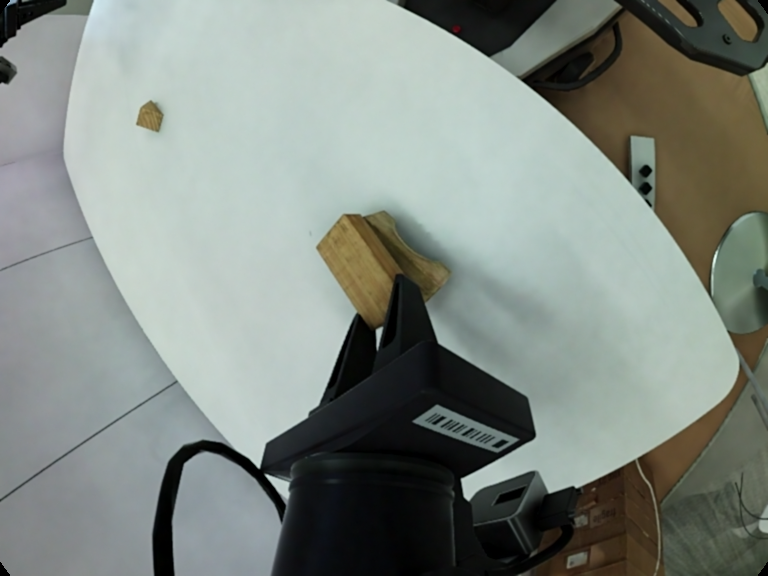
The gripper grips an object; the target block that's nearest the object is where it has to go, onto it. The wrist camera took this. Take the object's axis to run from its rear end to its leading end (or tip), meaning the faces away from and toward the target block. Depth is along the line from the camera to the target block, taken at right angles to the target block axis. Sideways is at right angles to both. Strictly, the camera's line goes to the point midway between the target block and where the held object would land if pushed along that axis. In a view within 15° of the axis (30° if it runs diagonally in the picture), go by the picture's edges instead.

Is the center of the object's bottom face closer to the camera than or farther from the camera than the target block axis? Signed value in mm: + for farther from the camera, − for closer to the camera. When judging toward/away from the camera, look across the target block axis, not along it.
+4.4
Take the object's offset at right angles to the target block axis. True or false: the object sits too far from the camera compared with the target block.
True
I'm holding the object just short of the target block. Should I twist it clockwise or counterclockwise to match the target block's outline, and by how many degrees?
Counterclockwise, 7 degrees.
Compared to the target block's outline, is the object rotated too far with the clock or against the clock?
with
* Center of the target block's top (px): (386, 268)
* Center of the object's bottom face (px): (373, 269)
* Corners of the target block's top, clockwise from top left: (362, 214), (441, 287), (409, 319), (338, 251)
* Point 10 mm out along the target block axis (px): (379, 273)
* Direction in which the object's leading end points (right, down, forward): [0.54, -0.17, 0.83]
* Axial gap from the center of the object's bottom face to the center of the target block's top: 5.8 mm
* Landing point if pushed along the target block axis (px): (377, 266)
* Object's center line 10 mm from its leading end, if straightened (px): (364, 274)
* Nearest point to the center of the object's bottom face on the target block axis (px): (382, 271)
